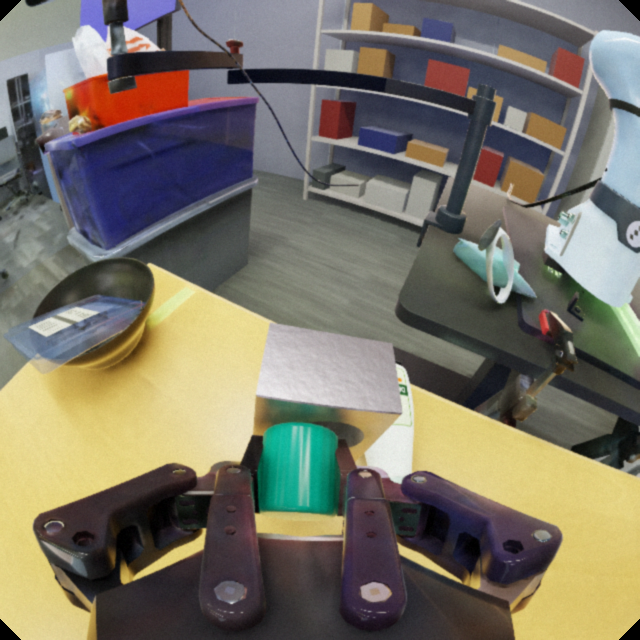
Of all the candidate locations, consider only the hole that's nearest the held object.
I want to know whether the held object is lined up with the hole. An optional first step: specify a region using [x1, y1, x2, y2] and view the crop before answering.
[160, 350, 420, 610]
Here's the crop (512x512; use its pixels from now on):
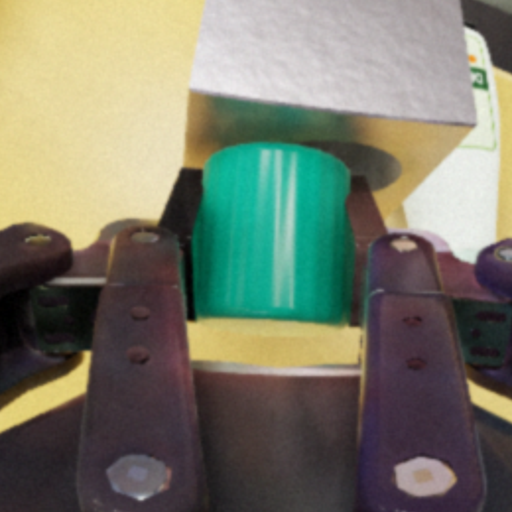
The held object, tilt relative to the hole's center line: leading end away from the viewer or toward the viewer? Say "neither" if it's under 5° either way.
neither
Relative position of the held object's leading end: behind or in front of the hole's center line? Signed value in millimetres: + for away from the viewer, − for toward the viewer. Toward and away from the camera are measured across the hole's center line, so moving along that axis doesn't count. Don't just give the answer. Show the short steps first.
Leading end at [277, 170], hole at [327, 172]
Gap along the axis ≈ 3.3 mm
Pushed straight in, it lands at [277, 157]
Its miss has a component of 12.3 px toward the viewer
Scale that way ≈ 1.6 px/mm
Offset = 12.3 / 1.6 = 7.7 mm
Answer: -7.7
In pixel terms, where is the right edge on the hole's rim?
[401, 173]
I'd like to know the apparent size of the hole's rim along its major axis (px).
150 px
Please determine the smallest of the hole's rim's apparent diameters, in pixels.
57 px
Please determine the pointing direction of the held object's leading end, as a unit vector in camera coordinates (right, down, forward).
[0.02, -0.71, 0.70]
